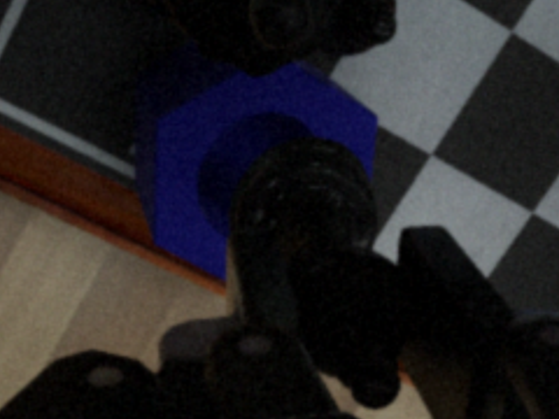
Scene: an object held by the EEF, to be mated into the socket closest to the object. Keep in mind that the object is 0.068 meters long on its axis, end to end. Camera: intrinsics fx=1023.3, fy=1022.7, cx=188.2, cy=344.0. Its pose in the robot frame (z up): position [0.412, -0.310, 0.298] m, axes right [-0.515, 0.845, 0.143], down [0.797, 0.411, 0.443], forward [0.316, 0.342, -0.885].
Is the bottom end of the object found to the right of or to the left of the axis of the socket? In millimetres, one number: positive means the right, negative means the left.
-1.7
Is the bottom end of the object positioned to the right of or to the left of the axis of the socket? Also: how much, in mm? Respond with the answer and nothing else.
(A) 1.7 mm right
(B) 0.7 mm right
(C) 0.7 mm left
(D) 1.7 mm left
D
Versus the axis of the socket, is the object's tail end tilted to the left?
Yes
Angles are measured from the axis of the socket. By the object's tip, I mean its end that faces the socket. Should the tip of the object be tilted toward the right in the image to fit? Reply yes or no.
no
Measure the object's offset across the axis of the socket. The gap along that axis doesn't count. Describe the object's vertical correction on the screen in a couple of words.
Move it down
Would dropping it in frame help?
Yes
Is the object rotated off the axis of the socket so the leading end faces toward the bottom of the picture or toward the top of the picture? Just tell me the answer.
Up
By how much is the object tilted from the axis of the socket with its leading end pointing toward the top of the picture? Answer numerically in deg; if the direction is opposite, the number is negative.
2
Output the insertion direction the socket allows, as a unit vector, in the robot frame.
[0.00, 0.00, -1.00]
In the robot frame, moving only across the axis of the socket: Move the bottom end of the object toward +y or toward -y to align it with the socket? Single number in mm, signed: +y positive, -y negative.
5.4
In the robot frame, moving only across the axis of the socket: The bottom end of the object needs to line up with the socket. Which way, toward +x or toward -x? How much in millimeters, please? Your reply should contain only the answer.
+x, 5.7 mm
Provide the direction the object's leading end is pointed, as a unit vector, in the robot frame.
[-0.08, 0.06, -0.99]
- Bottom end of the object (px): [304, 210]
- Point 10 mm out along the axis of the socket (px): [274, 195]
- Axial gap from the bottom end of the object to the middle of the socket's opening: 43.3 mm
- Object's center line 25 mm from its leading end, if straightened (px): [338, 257]
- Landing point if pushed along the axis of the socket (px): [259, 150]
